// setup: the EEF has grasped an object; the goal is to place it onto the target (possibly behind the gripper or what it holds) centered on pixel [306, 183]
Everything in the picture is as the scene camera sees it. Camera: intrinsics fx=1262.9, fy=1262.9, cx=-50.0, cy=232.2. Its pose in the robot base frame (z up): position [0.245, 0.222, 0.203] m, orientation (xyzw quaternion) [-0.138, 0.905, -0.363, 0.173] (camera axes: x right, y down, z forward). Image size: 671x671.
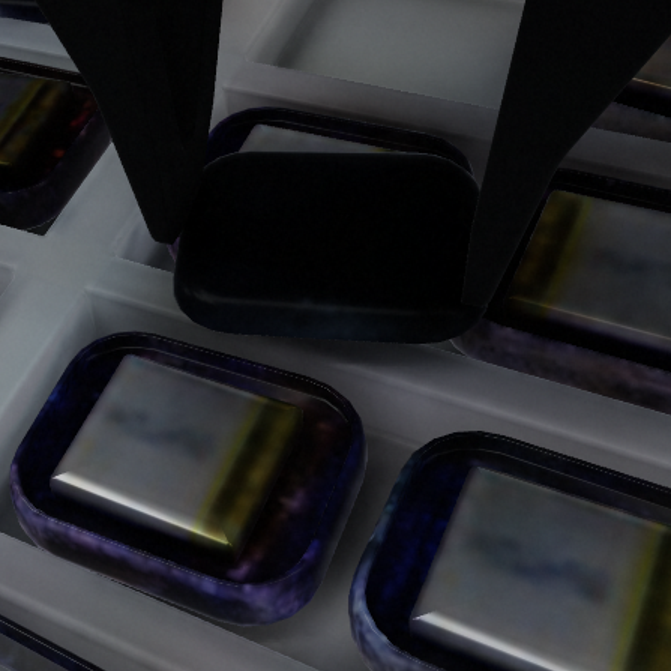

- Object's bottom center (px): (327, 243)
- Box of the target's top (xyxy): [194, 118, 419, 258]
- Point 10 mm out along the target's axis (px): (305, 138)
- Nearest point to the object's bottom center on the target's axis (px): (305, 163)
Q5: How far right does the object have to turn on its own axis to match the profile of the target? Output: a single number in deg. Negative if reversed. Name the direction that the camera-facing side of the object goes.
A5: -18
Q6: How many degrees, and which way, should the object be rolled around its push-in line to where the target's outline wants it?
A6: 18° clockwise.
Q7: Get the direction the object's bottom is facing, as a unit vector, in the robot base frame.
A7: [0.02, -0.03, -1.00]
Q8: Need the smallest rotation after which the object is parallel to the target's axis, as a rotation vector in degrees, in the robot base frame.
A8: [2, 1, 0]
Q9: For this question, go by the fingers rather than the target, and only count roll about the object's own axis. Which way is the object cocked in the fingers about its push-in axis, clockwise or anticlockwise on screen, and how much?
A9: anticlockwise, 11°
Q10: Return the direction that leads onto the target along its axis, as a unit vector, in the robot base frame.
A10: [0.00, 0.00, -1.00]
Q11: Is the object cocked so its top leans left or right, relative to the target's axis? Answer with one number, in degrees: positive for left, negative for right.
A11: -1
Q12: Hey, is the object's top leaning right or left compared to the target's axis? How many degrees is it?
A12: Right, 1°
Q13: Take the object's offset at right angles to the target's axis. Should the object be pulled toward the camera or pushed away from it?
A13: pushed
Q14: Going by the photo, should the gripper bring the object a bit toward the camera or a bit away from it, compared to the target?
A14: A bit away from the camera, 18.9 mm.
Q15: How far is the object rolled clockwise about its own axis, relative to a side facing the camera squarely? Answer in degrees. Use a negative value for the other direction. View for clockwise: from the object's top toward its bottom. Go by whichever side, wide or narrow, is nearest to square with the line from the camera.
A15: 2
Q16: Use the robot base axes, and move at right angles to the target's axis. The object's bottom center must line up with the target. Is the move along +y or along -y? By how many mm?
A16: -y, 17.8 mm
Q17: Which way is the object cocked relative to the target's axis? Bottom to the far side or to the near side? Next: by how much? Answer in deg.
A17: Far side, 2°
